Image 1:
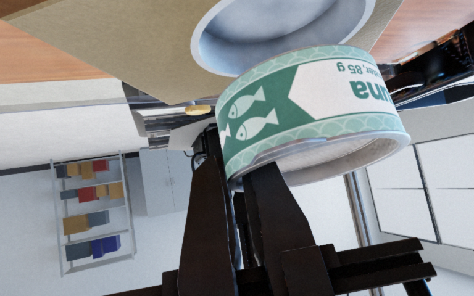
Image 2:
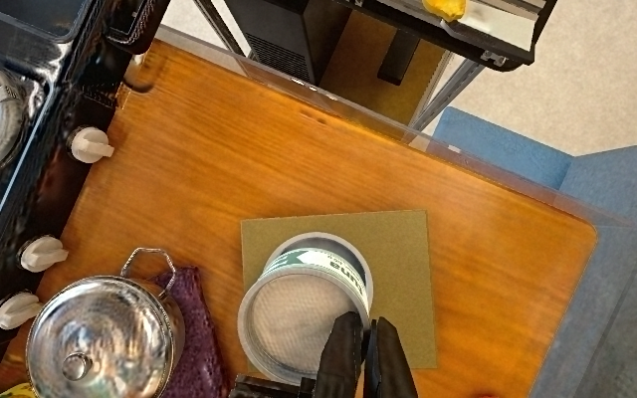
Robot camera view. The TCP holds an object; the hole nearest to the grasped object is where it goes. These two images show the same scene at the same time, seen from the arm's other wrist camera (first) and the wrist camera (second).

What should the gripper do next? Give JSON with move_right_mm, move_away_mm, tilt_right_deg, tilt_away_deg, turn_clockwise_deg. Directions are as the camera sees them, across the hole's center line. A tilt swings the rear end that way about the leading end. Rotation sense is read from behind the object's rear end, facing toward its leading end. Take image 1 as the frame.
{"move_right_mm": -0.4, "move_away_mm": -0.2, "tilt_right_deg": -4, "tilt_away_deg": 12, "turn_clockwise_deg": 0}
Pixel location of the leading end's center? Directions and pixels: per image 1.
(290, 97)
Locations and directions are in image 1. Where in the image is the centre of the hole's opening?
(277, 40)
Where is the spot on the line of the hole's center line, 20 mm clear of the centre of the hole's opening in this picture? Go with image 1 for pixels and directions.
(286, 84)
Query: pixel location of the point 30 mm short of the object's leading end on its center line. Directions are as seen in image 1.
(311, 166)
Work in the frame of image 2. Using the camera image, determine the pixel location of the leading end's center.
(311, 299)
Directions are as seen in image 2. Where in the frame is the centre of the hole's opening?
(316, 289)
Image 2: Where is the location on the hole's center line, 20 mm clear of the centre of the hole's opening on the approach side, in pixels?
(313, 297)
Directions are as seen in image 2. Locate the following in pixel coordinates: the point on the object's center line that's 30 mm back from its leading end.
(302, 330)
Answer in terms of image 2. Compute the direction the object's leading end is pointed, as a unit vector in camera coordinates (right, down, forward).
[0.13, -0.18, 0.97]
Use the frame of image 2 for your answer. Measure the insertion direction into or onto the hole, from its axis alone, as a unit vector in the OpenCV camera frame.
[0.08, 0.04, 1.00]
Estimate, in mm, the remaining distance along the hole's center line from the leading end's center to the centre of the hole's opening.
25.9 mm
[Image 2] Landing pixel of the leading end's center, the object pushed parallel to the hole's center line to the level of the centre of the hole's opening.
(315, 289)
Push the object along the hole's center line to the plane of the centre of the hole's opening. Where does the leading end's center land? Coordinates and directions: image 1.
(278, 40)
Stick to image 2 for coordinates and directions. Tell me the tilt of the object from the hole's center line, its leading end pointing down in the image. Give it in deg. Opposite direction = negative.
-12.7
